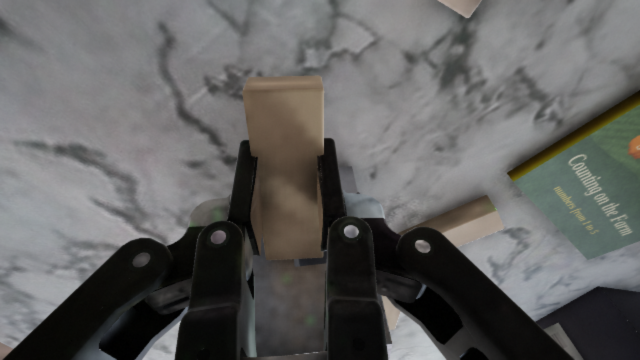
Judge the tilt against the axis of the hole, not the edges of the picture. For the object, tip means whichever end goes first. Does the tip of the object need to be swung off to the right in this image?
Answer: Yes.
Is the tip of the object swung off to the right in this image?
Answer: No.
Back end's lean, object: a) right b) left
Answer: a
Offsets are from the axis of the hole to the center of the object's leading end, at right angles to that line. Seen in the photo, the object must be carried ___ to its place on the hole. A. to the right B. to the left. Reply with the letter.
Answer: A
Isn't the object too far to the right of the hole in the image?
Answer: No
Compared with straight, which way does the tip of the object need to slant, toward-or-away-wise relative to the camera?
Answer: Away from the camera
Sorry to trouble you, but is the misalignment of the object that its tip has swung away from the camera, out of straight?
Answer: No
